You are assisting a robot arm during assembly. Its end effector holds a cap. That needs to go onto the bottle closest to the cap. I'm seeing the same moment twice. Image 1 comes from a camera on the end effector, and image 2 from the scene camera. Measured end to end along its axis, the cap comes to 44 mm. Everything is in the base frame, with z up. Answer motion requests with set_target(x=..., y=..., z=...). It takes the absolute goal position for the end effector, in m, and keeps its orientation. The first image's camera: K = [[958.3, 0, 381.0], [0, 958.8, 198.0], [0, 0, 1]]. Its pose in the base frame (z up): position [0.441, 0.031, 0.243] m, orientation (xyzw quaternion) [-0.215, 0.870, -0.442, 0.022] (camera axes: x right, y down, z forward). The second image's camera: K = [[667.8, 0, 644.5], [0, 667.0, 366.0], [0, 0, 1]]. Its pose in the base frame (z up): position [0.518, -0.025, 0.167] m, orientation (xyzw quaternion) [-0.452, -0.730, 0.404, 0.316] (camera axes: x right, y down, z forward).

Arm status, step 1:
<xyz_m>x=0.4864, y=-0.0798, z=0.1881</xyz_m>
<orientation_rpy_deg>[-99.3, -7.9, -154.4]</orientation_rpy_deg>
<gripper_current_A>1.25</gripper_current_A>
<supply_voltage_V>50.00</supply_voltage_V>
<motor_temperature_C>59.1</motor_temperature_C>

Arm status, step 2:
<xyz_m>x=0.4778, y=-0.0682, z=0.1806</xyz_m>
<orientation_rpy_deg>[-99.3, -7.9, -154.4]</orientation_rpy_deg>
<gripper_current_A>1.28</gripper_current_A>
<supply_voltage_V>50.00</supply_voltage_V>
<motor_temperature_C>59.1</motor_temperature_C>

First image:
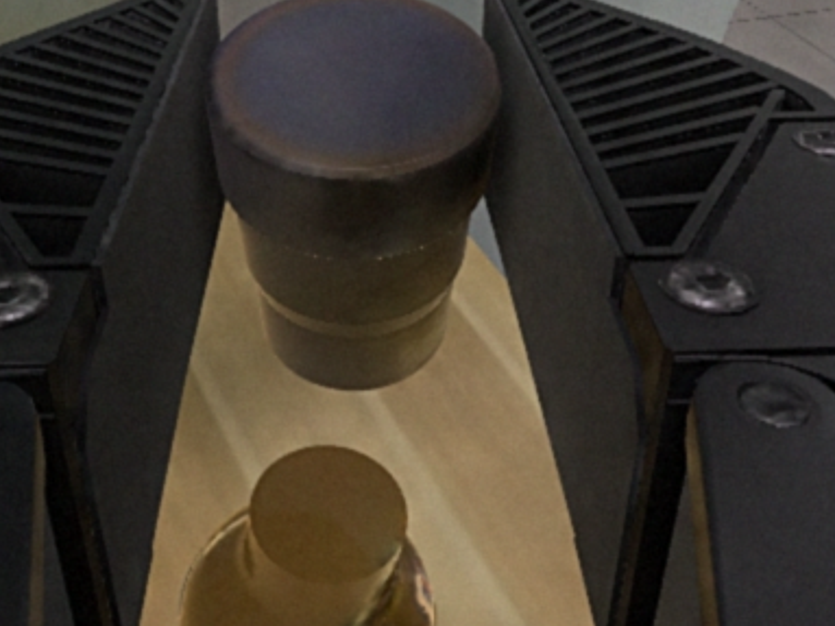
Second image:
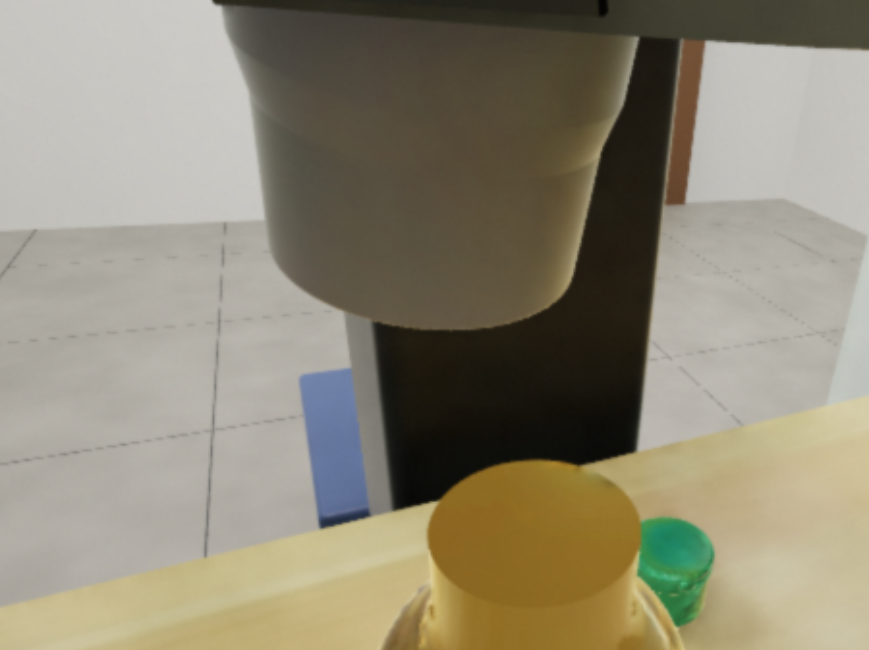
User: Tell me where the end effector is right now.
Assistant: x=0.4778, y=-0.0682, z=0.1806
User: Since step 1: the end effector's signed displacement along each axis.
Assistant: x=-0.0086, y=0.0116, z=-0.0075
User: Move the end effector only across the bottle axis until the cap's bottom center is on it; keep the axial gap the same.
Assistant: set_target(x=0.4731, y=-0.0591, z=0.1806)
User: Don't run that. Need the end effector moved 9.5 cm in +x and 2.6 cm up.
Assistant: set_target(x=0.5728, y=-0.0682, z=0.2066)
